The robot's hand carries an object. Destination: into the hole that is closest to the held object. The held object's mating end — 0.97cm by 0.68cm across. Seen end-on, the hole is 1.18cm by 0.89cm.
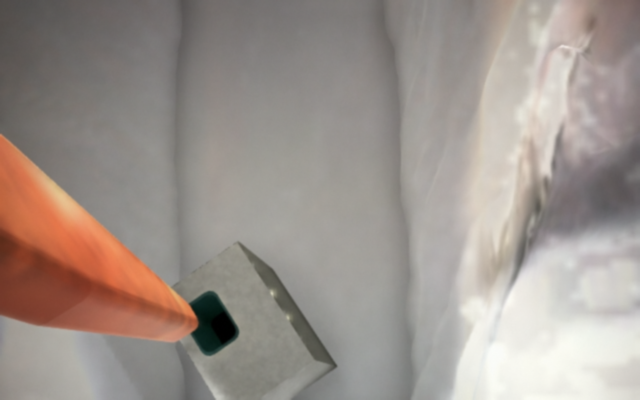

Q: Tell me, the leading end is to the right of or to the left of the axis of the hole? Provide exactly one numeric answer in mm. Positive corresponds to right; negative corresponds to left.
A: 2
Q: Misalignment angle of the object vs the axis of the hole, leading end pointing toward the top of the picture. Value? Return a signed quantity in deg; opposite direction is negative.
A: -1
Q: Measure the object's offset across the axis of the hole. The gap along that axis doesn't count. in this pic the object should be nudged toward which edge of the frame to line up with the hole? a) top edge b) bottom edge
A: a
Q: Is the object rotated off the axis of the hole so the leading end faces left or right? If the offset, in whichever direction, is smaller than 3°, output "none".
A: left
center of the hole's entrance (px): (209,323)
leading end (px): (179,322)
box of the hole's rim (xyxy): [180, 291, 239, 355]
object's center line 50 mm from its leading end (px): (111,283)
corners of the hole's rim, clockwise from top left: (180,313), (212,291), (239,333), (206,355)
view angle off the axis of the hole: 15°
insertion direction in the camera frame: [0.12, 0.23, 0.97]
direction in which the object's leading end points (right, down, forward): [0.01, 0.25, 0.97]
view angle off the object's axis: 12°
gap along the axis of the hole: 32 mm
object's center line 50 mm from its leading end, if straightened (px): (71,292)
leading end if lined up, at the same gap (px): (167,310)
